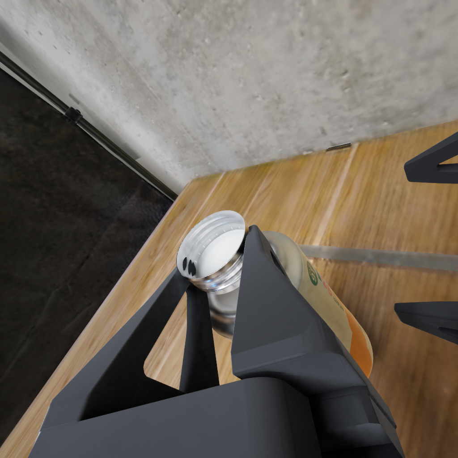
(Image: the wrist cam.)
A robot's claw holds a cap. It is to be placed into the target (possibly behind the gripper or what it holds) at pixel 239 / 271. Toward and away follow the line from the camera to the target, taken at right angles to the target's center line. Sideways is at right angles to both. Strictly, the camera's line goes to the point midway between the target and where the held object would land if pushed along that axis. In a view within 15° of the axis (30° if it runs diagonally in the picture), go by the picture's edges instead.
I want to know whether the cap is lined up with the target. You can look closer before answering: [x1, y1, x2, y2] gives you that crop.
[180, 190, 350, 360]
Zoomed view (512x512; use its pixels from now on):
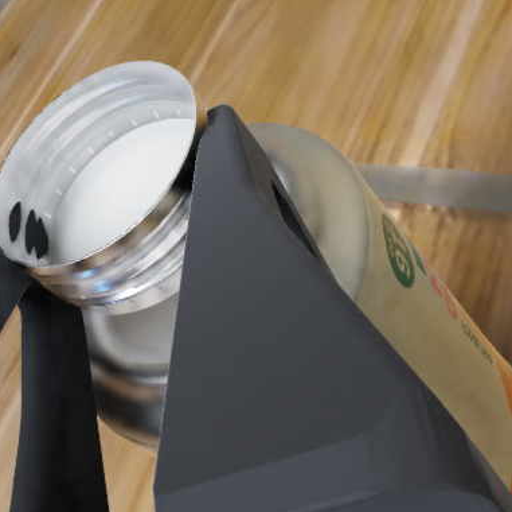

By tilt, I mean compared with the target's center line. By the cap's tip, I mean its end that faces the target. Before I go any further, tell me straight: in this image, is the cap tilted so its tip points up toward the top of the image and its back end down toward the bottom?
No

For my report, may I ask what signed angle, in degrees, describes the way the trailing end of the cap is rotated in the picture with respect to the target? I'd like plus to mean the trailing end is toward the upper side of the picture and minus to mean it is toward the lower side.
+3°

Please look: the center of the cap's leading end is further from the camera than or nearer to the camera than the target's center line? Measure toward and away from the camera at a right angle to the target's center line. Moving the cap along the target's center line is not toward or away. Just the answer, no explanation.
Nearer

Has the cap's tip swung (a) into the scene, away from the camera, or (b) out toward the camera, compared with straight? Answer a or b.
a

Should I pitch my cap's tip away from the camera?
No.

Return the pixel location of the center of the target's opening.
[180, 243]

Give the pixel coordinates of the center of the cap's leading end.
[145, 214]

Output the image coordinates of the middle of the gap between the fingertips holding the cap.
[133, 177]

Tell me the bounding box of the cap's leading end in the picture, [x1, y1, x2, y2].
[55, 125, 244, 317]

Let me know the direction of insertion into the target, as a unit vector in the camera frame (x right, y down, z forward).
[0.59, 0.59, 0.55]

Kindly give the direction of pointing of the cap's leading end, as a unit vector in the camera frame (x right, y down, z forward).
[0.53, 0.61, 0.60]

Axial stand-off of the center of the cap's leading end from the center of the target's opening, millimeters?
13.6 mm

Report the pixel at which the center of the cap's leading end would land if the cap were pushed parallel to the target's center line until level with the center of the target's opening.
[190, 254]

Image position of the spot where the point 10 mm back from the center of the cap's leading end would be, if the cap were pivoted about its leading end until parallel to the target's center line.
[108, 181]
